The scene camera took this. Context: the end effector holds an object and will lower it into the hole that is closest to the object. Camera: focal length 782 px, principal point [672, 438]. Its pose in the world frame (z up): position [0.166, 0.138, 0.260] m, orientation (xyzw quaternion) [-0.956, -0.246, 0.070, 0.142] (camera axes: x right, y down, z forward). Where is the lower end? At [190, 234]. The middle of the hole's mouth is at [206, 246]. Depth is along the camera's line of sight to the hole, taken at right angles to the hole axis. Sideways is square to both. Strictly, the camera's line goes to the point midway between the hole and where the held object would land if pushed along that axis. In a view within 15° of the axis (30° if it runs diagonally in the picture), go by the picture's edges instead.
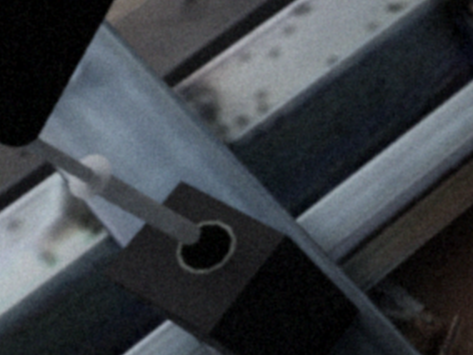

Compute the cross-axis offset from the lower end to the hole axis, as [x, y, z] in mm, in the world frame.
[4.1, -0.6, 0.0]
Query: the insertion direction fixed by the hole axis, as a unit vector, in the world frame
[0.00, 0.00, -1.00]
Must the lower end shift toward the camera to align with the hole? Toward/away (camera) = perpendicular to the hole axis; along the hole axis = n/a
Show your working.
Lower end at [190, 234], hole at [206, 246]
Gap along the axis ≈ 0.9 mm
Pushed straight in, it lands at [193, 236]
Its miss has a component of 15.9 px away from the camera
Scale that way ≈ 3.82 px/mm
Offset = 15.9 / 3.82 = 4.2 mm
Answer: Yes
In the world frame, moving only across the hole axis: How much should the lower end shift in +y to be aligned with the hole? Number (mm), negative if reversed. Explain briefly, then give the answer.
Move down in the image ≈ -0.1 mm, along [-0.18, -0.98, 0.00]
Move away from the camera ≈ -4.2 mm, along [-0.98, 0.18, 0.00]
y: -0.1 × -0.98 + -4.2 × 0.18 = -0.7 mm
Answer: -0.7
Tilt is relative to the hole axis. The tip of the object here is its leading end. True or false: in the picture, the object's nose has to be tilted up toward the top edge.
False
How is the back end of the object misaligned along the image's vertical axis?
Tilted down
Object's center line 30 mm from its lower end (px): [60, 159]
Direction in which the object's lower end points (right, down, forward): [0.17, 0.19, 0.97]
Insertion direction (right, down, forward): [0.06, 0.31, 0.95]
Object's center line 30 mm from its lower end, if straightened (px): [81, 141]
